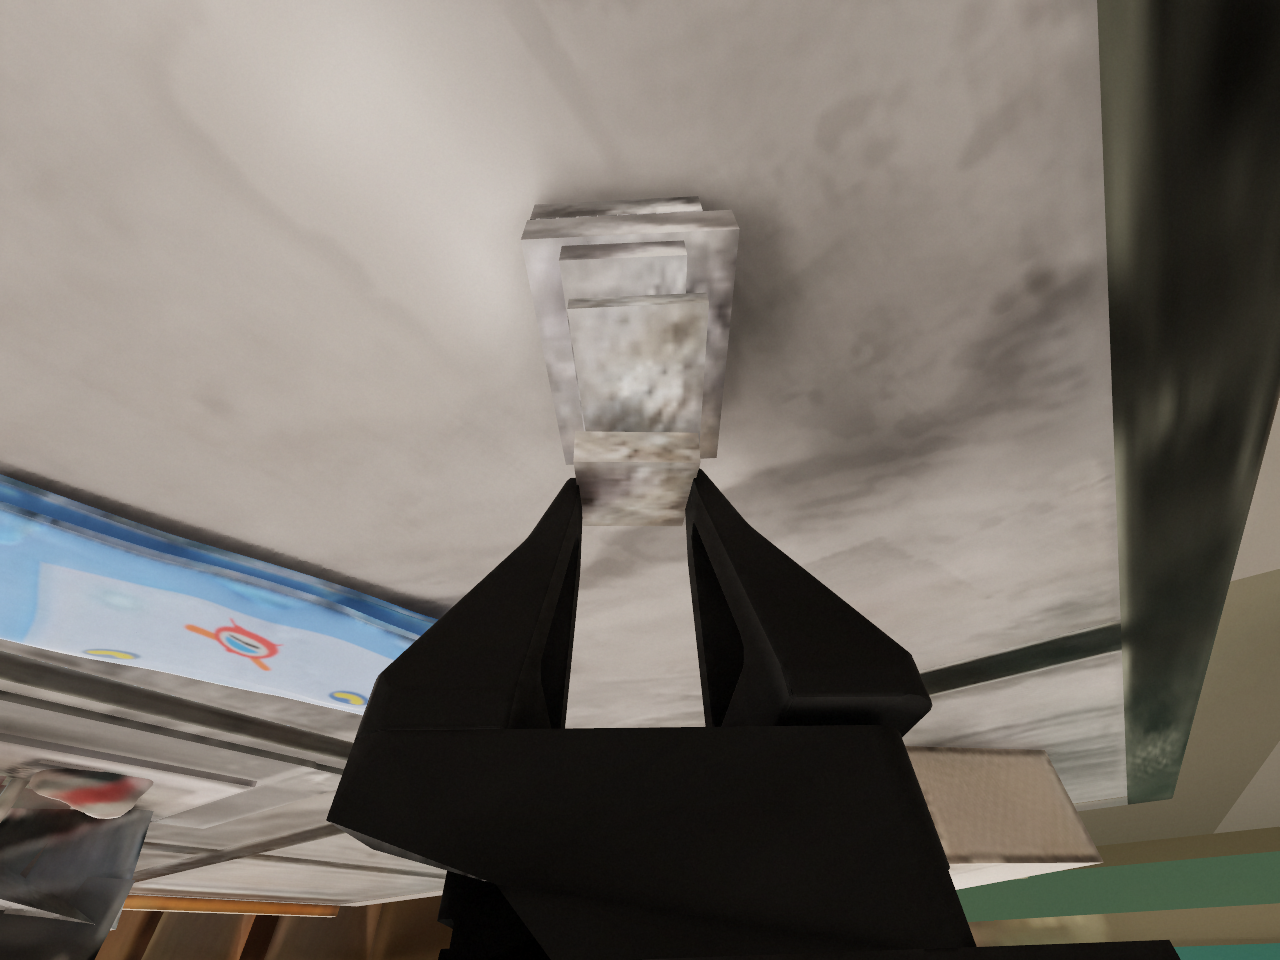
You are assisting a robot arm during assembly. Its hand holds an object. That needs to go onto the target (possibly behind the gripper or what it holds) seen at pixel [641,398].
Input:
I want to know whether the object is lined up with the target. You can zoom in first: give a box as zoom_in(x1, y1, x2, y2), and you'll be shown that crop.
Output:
zoom_in(450, 280, 810, 640)
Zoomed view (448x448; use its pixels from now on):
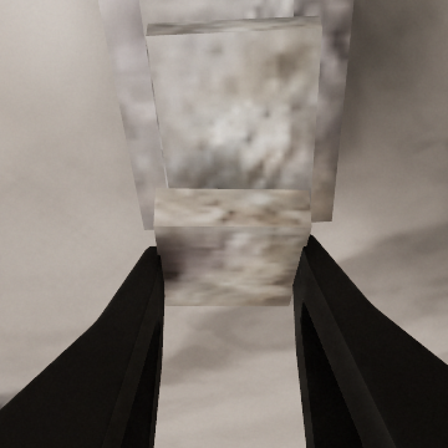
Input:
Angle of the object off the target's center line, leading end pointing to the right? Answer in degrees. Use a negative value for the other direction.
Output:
1
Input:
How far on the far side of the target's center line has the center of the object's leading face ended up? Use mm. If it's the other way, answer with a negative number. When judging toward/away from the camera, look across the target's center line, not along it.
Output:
17.5
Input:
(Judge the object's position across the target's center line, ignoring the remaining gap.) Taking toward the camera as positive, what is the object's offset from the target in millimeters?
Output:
-17.5 mm
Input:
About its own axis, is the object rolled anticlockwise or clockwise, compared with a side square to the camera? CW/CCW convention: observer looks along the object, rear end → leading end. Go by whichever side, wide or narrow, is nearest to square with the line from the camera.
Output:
Clockwise
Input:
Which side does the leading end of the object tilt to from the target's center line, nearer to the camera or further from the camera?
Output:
Nearer
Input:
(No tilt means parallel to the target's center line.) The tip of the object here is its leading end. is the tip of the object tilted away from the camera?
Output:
no
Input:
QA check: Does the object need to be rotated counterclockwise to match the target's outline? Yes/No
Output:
Yes
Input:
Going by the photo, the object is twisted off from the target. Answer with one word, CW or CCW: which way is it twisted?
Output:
CW
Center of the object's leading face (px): (229, 237)
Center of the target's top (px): (238, 146)
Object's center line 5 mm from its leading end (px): (229, 257)
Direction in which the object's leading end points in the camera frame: [-0.01, -0.88, 0.47]
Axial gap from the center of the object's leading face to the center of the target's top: 9.5 mm
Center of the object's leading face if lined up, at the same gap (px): (240, 175)
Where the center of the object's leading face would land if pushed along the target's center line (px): (228, 207)
